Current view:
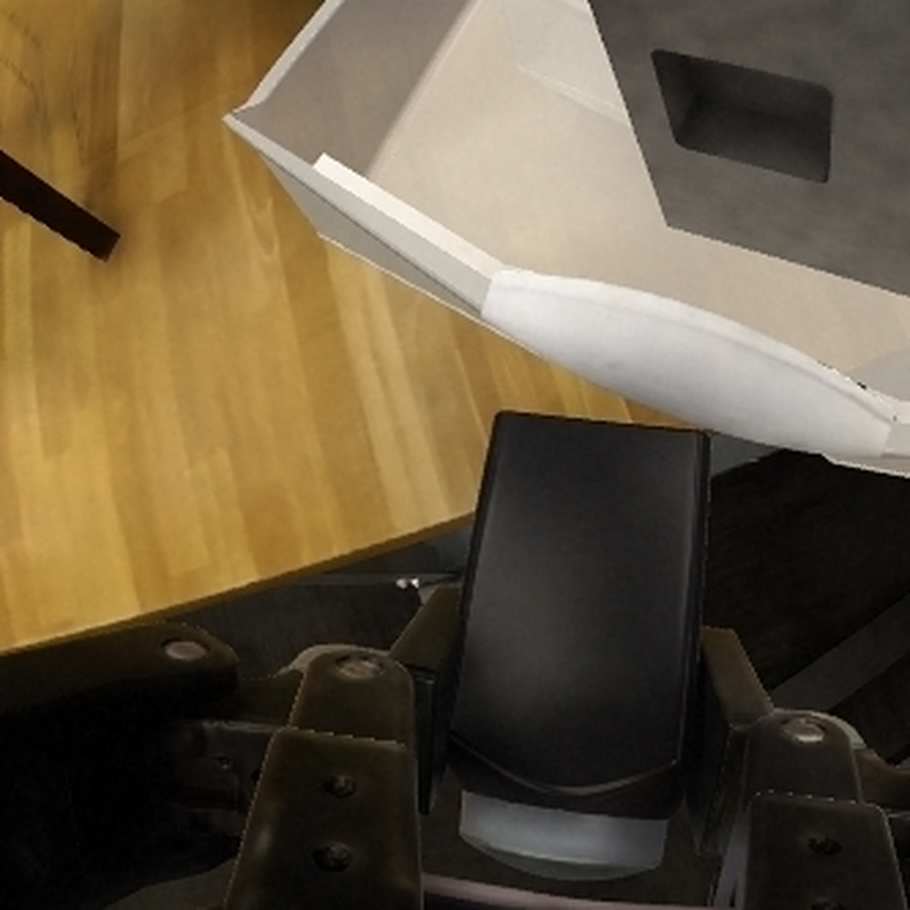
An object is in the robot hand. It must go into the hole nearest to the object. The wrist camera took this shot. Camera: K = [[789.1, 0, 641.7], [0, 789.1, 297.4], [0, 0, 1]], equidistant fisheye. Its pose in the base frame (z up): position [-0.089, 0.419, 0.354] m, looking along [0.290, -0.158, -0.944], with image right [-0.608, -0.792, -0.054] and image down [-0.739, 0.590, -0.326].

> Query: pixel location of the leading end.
[606, 463]
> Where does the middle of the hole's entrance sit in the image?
[745, 119]
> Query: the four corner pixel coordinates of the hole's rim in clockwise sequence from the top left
[648, 47], [832, 87], [828, 185], [675, 146]
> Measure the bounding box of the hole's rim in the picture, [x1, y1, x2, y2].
[648, 47, 832, 185]
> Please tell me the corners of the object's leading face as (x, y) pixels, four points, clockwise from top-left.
[491, 406], [714, 429], [701, 508], [522, 489]
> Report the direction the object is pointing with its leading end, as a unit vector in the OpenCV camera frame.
[0.11, -0.81, 0.58]
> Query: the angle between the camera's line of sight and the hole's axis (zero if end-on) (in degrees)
58.7°
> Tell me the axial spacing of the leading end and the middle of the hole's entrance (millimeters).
74.2 mm
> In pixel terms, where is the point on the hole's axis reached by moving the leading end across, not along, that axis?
[606, 463]
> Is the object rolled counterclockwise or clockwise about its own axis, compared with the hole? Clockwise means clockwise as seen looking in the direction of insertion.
Clockwise
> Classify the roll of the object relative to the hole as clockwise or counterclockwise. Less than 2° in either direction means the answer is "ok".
Clockwise
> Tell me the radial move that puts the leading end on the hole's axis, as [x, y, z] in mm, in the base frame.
[0.0, 0.0, 0.3]
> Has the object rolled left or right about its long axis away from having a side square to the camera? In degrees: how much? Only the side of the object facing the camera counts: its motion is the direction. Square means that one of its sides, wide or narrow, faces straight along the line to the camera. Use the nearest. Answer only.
Left, 6.1°
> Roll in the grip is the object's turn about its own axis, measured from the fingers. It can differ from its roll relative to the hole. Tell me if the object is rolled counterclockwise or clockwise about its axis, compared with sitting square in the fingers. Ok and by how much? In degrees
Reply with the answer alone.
Counterclockwise, 7.6°
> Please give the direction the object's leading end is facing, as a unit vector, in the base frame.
[0.70, -0.66, -0.29]
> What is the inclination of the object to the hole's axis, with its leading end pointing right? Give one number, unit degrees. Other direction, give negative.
-12.7
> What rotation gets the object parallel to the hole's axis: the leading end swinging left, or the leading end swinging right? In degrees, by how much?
Right, 12.7°
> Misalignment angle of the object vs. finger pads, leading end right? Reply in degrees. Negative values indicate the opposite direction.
1.1
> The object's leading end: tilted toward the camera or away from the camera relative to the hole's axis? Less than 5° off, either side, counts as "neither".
Away
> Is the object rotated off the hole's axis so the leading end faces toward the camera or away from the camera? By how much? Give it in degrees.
Away, 19.5°
